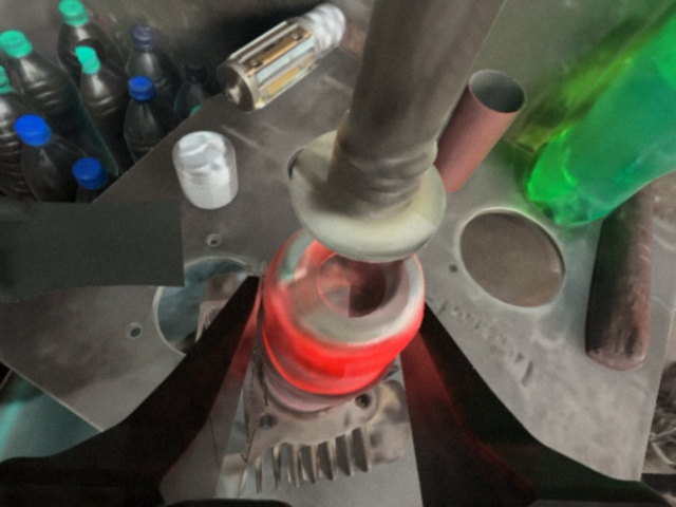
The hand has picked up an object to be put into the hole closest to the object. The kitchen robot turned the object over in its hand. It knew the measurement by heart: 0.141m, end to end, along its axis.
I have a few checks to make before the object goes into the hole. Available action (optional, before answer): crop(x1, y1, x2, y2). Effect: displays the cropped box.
crop(190, 100, 500, 410)
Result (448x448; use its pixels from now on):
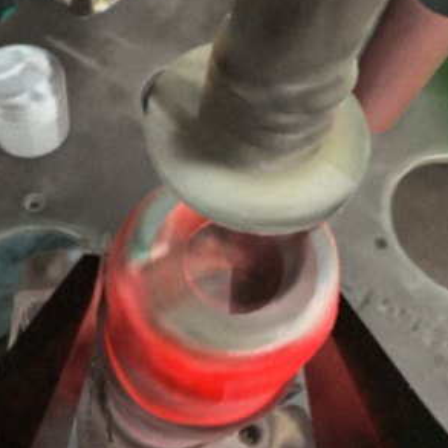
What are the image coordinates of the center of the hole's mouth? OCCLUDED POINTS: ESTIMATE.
[172, 383]
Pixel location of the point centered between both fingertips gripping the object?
[195, 278]
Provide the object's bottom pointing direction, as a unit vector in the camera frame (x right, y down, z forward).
[-0.13, 0.38, 0.92]
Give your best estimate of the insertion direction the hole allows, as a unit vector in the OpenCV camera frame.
[-0.16, 0.44, 0.88]
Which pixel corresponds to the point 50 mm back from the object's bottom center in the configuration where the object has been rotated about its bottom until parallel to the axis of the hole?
[190, 347]
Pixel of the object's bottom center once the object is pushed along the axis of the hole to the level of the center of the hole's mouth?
[172, 383]
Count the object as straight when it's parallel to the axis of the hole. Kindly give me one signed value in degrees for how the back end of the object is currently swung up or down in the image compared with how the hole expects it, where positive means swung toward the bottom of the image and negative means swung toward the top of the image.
+4°
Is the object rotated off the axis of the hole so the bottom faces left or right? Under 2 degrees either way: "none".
none
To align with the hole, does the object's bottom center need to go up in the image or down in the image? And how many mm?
Down, 0.1 mm
